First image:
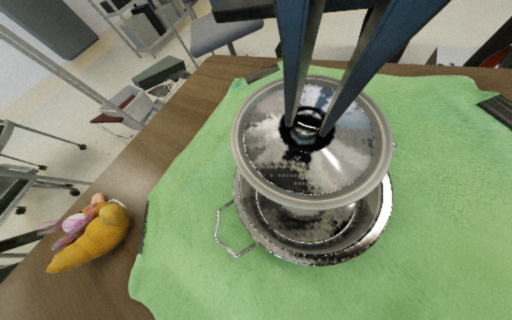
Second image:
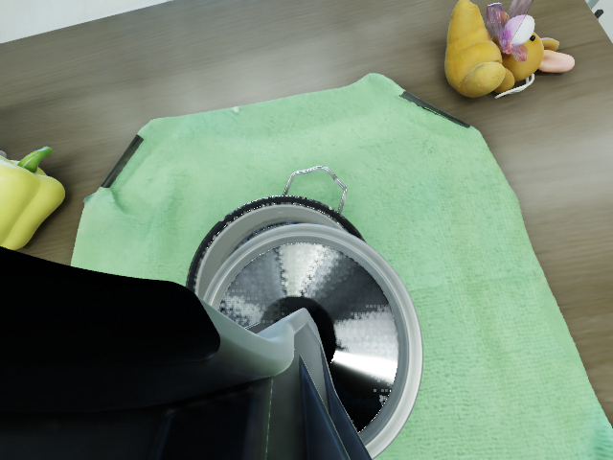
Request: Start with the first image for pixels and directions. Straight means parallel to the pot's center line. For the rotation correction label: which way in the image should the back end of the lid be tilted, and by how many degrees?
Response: Left, 9°
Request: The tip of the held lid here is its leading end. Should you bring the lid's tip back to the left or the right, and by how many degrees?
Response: The right, 9°
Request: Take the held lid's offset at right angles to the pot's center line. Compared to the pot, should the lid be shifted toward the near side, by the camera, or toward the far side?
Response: Toward the near side, 25.2 mm.
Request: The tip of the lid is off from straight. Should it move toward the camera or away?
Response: toward
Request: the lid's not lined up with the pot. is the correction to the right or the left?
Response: to the left
